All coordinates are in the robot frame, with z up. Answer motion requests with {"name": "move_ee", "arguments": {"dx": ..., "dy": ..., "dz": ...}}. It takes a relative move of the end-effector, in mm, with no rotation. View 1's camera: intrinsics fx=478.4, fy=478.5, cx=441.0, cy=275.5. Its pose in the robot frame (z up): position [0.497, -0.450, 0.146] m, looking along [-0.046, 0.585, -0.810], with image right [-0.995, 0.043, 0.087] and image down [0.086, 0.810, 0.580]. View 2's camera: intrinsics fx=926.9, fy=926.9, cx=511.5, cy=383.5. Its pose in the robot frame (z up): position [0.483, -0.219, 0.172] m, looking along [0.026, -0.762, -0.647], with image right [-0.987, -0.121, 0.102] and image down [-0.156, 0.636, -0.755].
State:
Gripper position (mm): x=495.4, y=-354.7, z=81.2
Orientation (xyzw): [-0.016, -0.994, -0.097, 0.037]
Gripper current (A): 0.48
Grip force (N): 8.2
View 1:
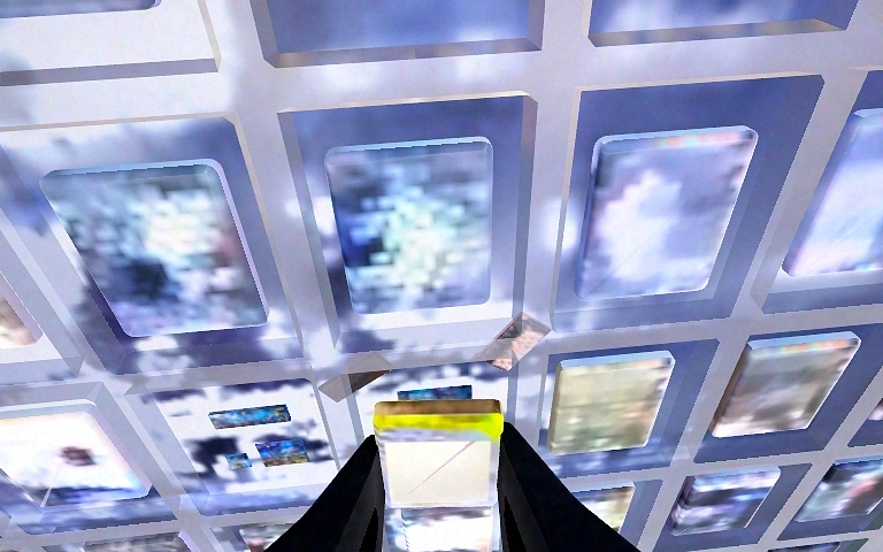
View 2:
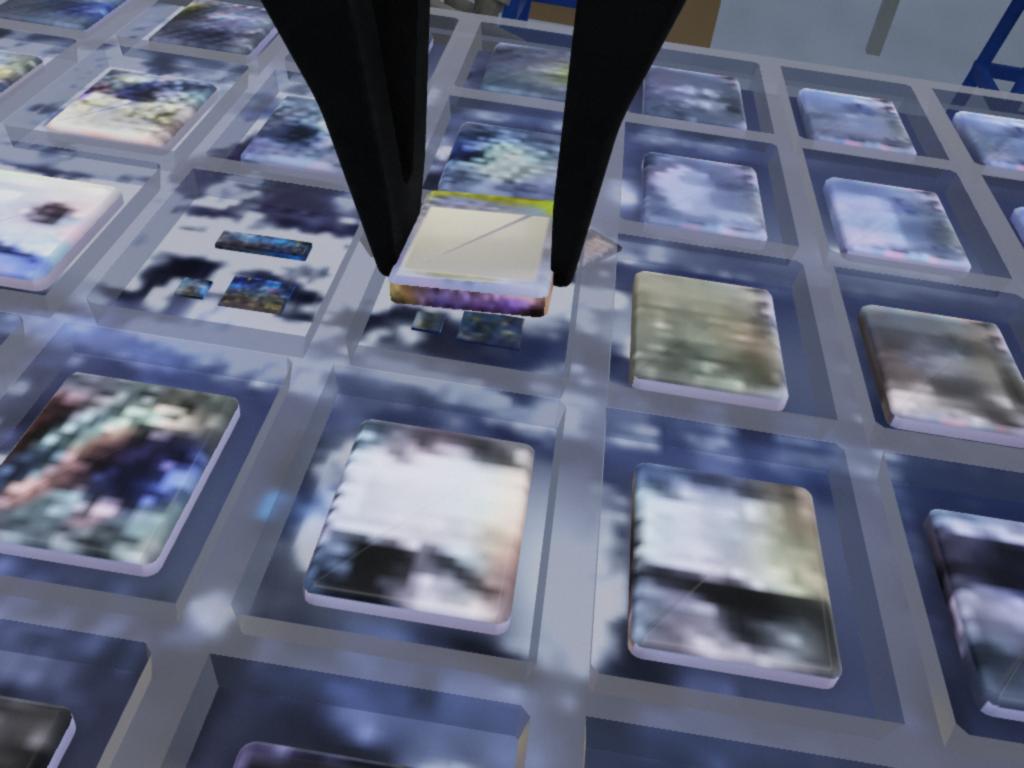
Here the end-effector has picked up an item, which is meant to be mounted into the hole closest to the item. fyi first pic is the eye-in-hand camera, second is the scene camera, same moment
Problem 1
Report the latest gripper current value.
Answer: 0.48 A
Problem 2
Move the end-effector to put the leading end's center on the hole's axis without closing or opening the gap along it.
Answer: {"name": "move_ee", "arguments": {"dx": 0.6, "dy": 0.6, "dz": 0.0}}
